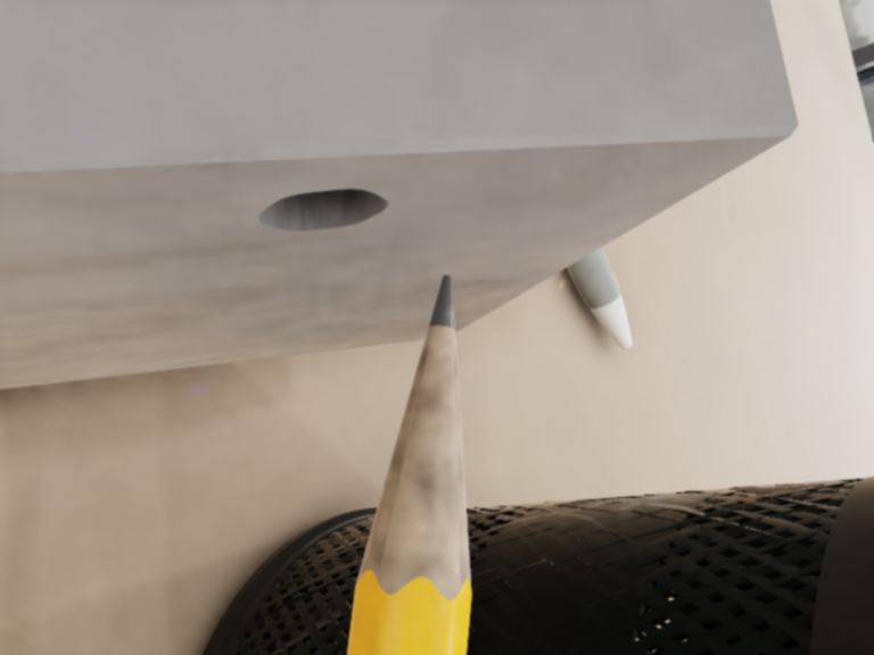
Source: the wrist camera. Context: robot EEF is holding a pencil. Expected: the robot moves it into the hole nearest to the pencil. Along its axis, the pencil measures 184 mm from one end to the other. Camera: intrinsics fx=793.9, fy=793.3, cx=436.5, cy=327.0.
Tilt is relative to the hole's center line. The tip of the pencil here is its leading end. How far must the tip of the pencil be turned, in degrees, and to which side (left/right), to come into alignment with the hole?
15 degrees, left
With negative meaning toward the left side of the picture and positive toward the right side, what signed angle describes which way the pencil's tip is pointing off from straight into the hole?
+15°
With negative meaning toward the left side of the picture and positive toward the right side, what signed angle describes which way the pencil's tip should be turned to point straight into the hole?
-15°
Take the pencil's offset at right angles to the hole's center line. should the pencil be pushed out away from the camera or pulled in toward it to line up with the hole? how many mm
pulled in toward the camera, 6.5 mm
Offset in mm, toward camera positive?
-6.5 mm
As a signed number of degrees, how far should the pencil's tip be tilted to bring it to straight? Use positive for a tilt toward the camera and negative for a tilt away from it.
+5°
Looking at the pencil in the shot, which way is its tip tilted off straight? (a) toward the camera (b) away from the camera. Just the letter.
b
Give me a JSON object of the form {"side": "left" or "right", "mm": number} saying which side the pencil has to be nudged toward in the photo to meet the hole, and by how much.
{"side": "left", "mm": 7.2}
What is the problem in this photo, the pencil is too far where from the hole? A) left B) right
B
